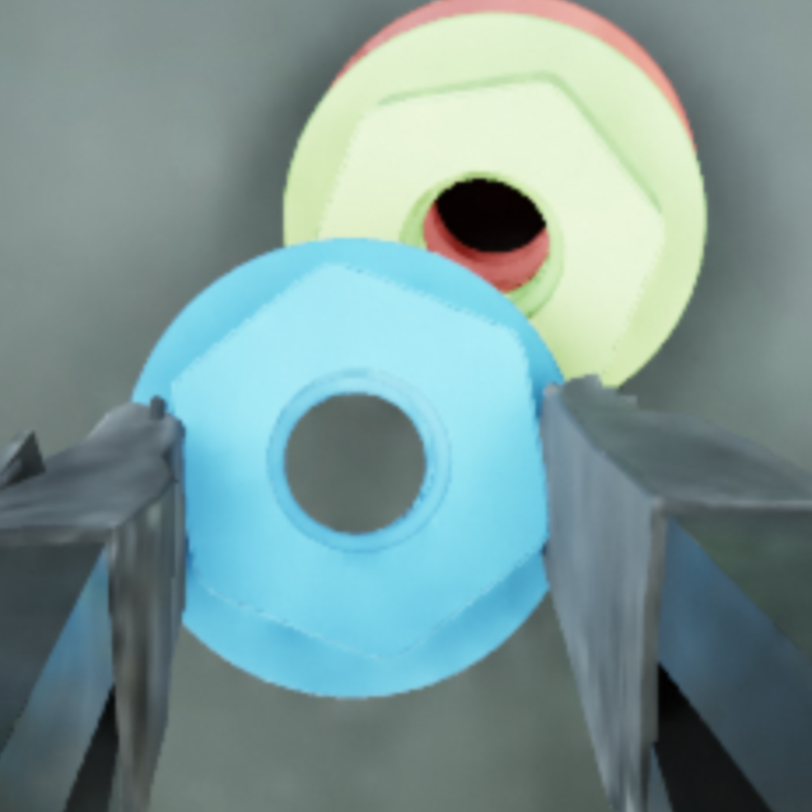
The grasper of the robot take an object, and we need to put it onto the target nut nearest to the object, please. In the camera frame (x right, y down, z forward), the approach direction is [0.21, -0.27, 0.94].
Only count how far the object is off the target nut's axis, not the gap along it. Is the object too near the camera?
No

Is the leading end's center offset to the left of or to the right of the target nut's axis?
left

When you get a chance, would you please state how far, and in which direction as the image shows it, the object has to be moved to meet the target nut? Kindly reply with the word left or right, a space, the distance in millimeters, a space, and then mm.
right 3.5 mm

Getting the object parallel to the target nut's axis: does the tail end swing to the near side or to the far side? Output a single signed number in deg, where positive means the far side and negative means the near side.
22

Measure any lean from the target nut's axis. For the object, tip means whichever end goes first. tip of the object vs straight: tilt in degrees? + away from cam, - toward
+22°

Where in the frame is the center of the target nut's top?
(480, 255)

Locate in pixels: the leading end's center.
(350, 466)

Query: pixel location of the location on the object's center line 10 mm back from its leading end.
(357, 461)

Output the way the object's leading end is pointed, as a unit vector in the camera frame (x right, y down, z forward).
[0.04, 0.06, 1.00]

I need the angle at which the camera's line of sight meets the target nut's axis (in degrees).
12

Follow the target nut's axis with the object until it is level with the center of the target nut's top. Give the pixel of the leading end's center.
(365, 430)

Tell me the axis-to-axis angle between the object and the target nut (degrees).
22
